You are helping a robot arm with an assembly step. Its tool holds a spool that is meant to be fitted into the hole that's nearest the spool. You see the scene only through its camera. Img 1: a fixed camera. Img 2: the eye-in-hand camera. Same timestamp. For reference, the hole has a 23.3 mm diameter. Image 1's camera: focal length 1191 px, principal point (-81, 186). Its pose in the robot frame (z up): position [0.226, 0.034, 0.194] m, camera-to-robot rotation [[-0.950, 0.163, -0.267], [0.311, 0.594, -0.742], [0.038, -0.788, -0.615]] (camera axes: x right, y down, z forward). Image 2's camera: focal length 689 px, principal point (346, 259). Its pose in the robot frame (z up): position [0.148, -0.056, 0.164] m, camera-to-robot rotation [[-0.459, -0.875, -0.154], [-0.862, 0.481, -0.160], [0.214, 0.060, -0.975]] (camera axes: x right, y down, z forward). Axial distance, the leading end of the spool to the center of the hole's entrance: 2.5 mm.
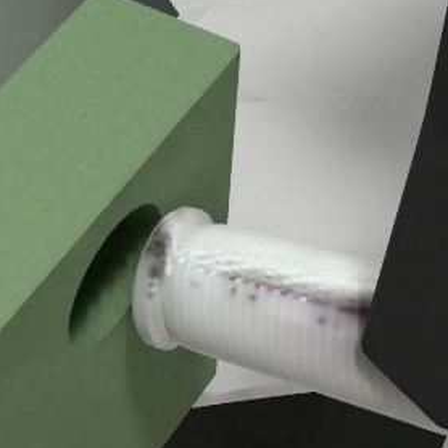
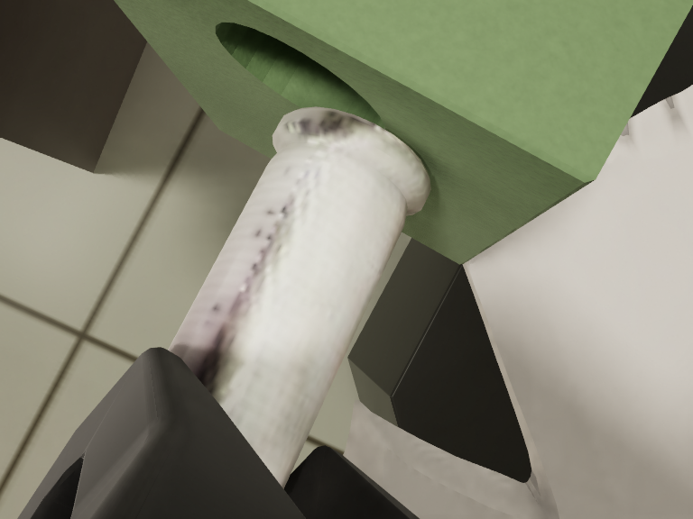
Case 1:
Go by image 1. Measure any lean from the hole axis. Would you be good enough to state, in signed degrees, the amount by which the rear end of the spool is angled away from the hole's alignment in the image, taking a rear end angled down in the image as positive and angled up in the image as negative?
-11.3°
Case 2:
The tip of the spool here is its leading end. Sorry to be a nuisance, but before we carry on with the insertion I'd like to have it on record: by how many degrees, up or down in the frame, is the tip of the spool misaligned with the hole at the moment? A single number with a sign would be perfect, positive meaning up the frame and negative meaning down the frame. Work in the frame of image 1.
-11.3°
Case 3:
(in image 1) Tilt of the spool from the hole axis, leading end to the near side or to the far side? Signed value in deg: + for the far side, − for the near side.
7.9
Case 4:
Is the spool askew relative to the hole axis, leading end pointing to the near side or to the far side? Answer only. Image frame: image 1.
Far side
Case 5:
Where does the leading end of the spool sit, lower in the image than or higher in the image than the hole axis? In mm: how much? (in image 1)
3.7 mm higher
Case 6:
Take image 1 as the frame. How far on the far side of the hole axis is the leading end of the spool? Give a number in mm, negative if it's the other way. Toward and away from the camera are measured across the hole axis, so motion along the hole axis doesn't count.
11.6
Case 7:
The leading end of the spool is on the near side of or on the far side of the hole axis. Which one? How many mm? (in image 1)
11.6 mm to the far side
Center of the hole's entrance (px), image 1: (116, 277)
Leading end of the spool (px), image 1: (165, 275)
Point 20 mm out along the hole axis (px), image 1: (241, 345)
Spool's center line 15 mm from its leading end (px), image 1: (260, 301)
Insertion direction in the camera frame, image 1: [-0.76, -0.42, 0.49]
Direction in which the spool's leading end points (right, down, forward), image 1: [-0.77, -0.21, 0.60]
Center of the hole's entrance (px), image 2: (300, 83)
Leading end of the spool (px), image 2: (356, 154)
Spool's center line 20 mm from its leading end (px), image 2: (292, 289)
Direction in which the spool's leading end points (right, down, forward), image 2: [0.40, -0.87, 0.28]
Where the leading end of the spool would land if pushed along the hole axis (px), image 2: (366, 137)
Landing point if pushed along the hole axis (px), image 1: (151, 267)
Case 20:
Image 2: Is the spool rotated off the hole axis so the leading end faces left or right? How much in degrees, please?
3.4° left
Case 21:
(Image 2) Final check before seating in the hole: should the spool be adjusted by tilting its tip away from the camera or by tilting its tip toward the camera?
It should be adjusted by tilting its tip 13.4° toward the camera.
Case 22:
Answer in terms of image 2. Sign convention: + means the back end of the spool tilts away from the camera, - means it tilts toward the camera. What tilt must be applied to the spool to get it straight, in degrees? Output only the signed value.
+13.4
